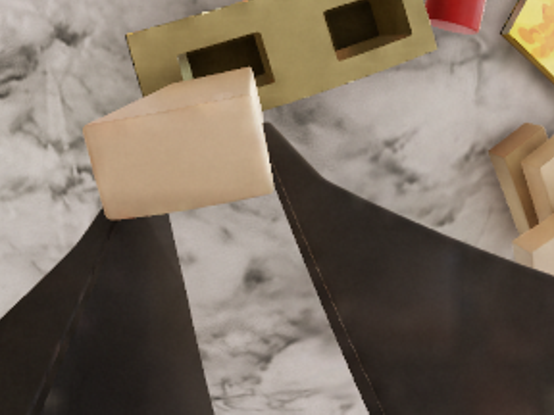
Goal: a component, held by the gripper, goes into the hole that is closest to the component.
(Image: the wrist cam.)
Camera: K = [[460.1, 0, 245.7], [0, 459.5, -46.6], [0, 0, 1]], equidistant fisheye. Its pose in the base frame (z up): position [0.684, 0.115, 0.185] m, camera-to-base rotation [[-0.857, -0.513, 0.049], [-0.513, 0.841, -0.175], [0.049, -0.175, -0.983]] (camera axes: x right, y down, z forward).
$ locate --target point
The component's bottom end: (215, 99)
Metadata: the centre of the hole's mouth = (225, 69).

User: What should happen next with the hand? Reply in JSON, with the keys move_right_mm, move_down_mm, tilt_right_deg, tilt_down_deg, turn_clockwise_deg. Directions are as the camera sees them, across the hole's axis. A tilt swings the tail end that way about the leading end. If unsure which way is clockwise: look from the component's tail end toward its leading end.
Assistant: {"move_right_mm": 3.0, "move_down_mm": -9.0, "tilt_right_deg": 3, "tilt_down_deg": 1, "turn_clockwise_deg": -3}
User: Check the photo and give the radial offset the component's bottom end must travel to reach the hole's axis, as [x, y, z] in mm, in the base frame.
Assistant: [2.0, -9.2, 0.0]
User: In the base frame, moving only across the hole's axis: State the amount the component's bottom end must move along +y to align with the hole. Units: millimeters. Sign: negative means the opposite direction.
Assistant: -9.2
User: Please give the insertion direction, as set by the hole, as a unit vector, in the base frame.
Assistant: [0.00, 0.00, -1.00]
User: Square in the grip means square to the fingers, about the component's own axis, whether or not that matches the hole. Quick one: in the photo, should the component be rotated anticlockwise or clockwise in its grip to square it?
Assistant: It should be rotated anticlockwise in its grip.
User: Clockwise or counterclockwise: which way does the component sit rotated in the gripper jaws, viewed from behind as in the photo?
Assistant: Clockwise
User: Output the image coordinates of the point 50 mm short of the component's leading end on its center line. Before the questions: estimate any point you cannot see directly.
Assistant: (196, 130)
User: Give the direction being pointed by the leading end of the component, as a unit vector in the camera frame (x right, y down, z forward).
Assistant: [0.01, 0.19, 0.98]
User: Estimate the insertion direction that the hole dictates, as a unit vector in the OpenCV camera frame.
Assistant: [-0.05, 0.17, 0.98]
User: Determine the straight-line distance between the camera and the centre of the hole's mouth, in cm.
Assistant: 14.1 cm
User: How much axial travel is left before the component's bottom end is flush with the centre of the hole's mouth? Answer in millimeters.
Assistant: Unclear from nearly end-on: roughly 0 to 9 mm. A side view would help.
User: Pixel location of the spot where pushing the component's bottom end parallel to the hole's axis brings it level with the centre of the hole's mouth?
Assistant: (216, 98)
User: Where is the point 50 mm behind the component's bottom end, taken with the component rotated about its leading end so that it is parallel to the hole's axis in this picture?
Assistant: (211, 135)
